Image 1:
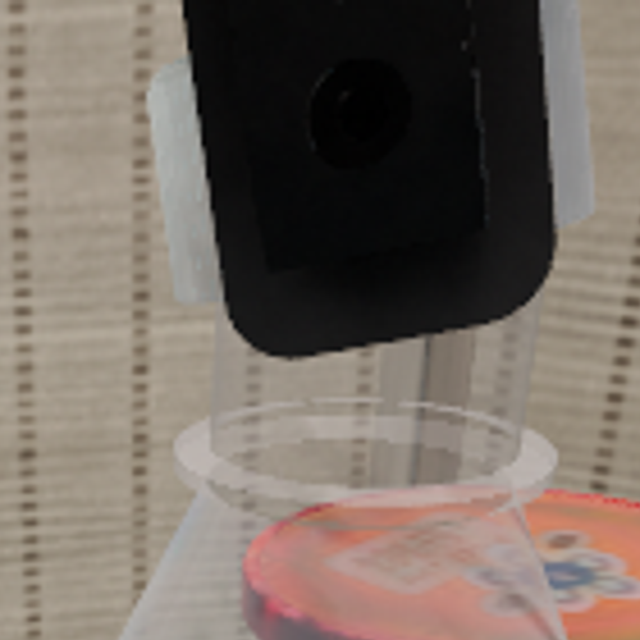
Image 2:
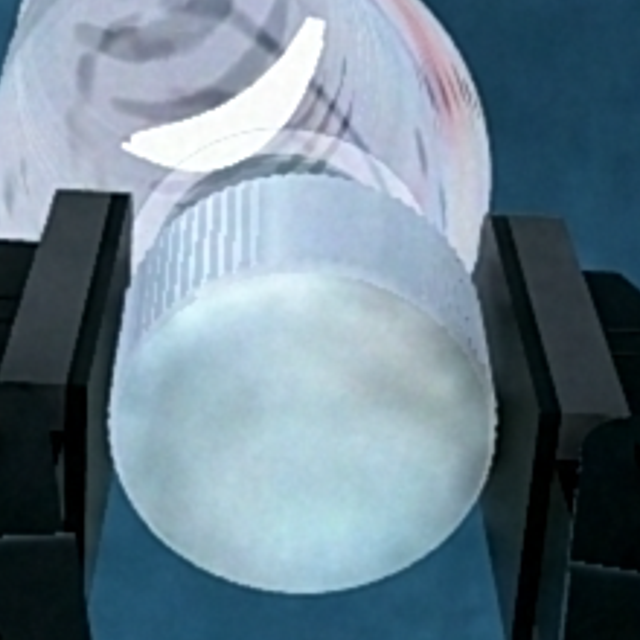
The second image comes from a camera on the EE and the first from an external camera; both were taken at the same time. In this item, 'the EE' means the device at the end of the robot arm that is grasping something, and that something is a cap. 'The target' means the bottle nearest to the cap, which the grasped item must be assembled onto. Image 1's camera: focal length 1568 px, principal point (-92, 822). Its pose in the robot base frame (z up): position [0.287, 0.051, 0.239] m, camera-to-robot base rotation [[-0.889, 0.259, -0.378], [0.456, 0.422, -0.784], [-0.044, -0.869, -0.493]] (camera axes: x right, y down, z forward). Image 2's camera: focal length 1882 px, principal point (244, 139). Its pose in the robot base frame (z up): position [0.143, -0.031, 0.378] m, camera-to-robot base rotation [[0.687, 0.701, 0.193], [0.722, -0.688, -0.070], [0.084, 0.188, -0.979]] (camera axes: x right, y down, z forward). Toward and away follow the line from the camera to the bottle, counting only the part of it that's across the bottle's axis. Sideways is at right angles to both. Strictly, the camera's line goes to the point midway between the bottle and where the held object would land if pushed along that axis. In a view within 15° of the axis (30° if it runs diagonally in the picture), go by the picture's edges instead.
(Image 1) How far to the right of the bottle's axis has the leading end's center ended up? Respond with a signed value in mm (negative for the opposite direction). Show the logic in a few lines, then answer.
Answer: Leading end at (377, 258), bottle at (361, 441)
Gap along the axis ≈ 15.3 mm
Pushed straight on, it lands at (359, 442)
Its miss has a component of 2.1 px left
Scale that way ≈ 11.96 px/mm
Offset = 2.1 / 11.96 = 0.2 mm
So: -0.2
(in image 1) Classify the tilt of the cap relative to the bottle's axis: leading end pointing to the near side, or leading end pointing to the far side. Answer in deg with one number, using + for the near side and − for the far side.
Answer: 6
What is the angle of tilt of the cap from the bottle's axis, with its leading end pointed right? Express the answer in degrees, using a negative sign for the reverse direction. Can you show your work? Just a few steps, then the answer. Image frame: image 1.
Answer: Leading end at (377, 258)
10 mm back along its center line: (362, 128)
If it were straight, that would be at (390, 125)
The difference has a component of 28.1 px left
At about 13.13 px/mm, that's 28.1 / 13.13 = 2.1 mm
Its tail end leans asin(2.1 / 10) = 12° that way, so its leading end points right
So: 12
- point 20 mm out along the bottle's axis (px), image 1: (385, 195)
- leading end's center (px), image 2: (301, 335)
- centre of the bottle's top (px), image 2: (280, 289)
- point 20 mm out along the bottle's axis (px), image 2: (303, 349)
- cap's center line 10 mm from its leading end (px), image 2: (301, 392)
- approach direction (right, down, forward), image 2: [-0.08, -0.19, 0.98]
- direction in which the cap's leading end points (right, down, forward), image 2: [0.02, -0.40, 0.92]
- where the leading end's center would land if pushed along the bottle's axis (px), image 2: (283, 290)
